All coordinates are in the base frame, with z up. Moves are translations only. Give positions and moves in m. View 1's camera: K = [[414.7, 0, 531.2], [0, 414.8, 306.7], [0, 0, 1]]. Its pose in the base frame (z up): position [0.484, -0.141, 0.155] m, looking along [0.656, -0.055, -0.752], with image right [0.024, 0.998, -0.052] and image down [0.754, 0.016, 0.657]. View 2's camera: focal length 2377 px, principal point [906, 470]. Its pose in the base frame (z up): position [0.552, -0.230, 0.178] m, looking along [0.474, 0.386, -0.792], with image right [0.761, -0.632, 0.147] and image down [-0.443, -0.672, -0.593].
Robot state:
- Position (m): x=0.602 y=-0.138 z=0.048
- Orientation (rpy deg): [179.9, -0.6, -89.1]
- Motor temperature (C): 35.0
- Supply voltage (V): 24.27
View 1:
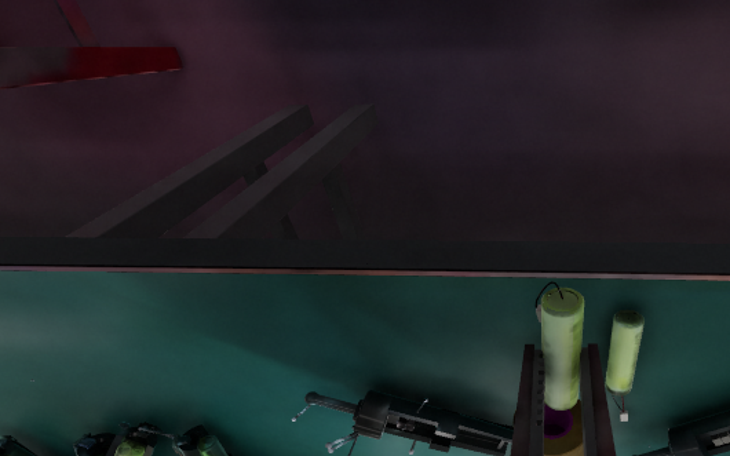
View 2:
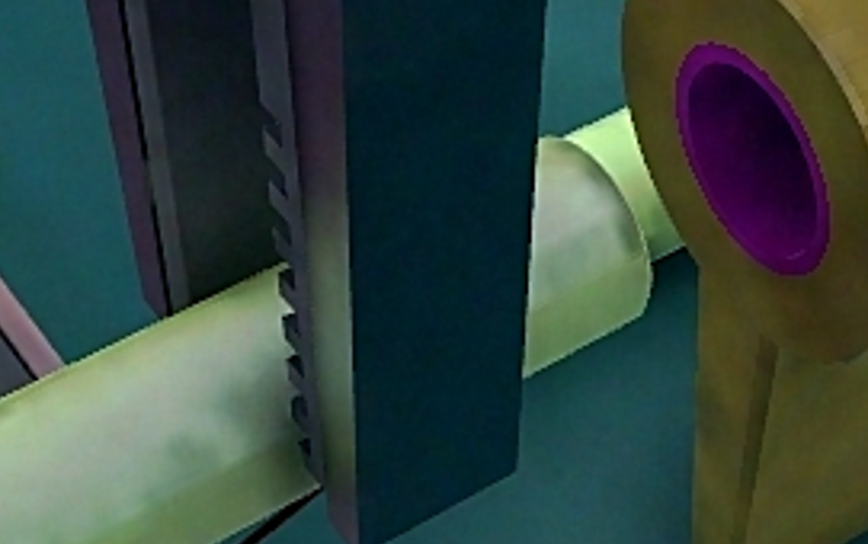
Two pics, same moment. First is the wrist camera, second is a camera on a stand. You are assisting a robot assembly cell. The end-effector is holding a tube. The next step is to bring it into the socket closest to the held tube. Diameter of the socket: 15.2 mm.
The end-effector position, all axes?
x=0.602 y=-0.138 z=0.048

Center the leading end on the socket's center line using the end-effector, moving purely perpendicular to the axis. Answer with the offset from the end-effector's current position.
x=0.000 y=-0.003 z=0.004

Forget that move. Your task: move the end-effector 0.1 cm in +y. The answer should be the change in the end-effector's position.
x=0.000 y=0.001 z=0.000
